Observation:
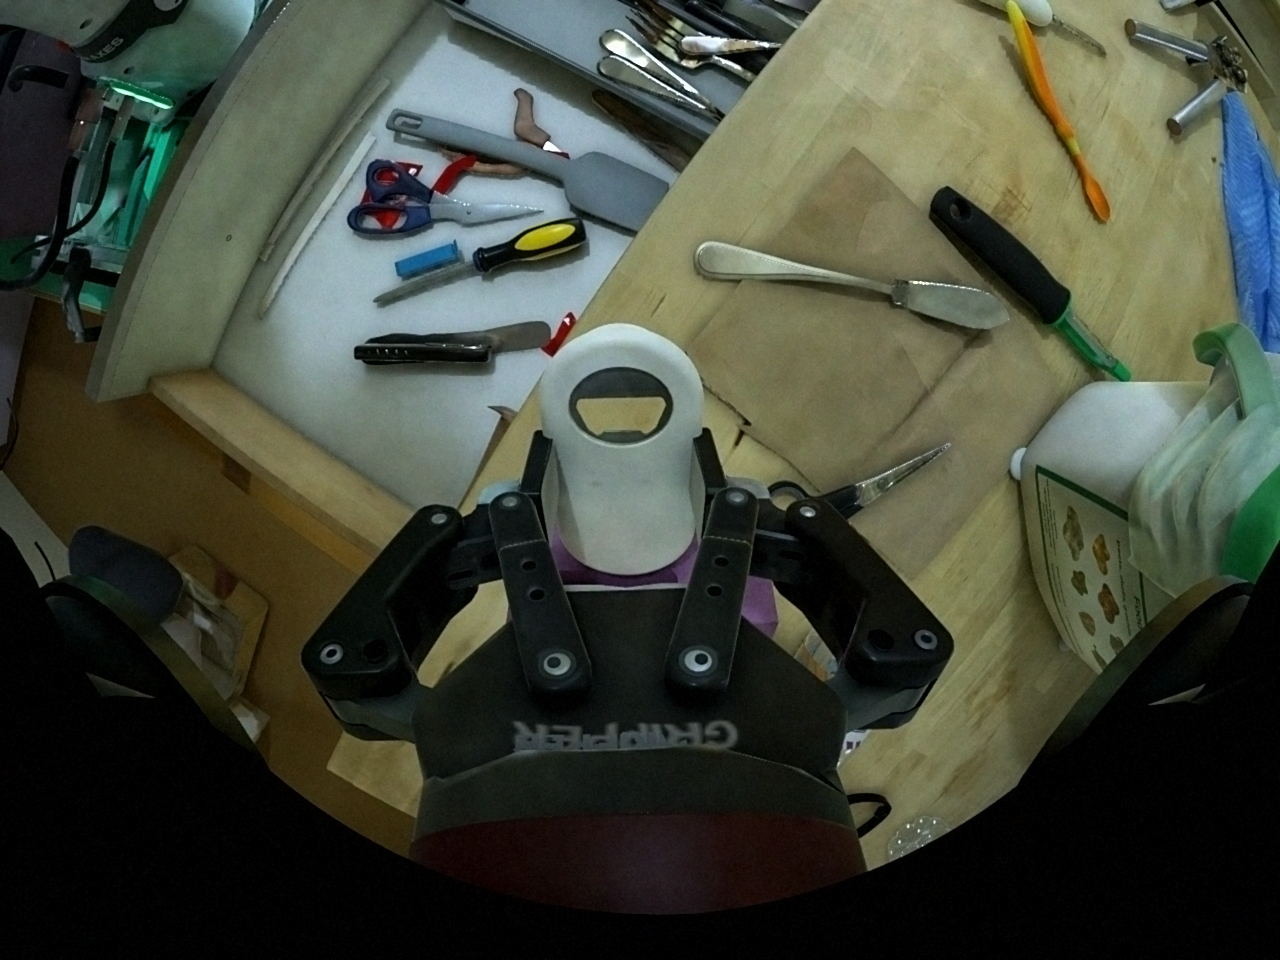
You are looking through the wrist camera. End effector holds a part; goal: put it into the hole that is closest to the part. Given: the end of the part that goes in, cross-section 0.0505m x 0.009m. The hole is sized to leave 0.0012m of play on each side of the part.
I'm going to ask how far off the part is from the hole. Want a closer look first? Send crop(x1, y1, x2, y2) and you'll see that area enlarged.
crop(470, 290, 850, 670)
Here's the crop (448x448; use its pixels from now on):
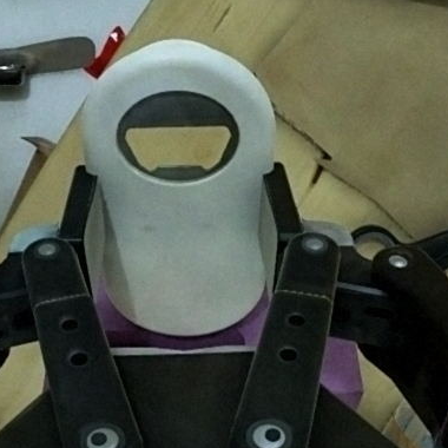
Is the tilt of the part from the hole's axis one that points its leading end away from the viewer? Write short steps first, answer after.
Leading end at (186, 330)
50 mm back along its center line: (181, 219)
If it were straight, that would be at (181, 229)
The difference has a component of 10.4 px away from the viewer
At about 2.57 px/mm, that's 10.4 / 2.57 = 4.0 mm
Its tail end leans asin(4.0 / 50) = 5° that way, so its leading end points toward the viewer
Final answer: No
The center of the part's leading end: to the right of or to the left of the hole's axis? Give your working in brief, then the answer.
Leading end at (186, 330), hole at (166, 344)
Gap along the axis ≈ 0.4 mm
Pushed straight in, it lands at (186, 331)
Its miss has a component of 21.6 px to the right
Scale that way ≈ 2.97 px/mm
Offset = 21.6 / 2.97 = 7.3 mm
Final answer: Right
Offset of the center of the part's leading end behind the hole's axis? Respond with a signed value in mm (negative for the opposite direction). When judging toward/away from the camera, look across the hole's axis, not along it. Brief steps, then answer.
Leading end at (186, 330), hole at (166, 344)
Gap along the axis ≈ 0.4 mm
Pushed straight in, it lands at (186, 331)
Its miss has a component of 11.7 px away from the viewer
Scale that way ≈ 2.46 px/mm
Offset = 11.7 / 2.46 = 4.8 mm
Final answer: 4.8
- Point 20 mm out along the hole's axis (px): (162, 309)
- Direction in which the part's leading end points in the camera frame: [0.02, 0.74, 0.67]
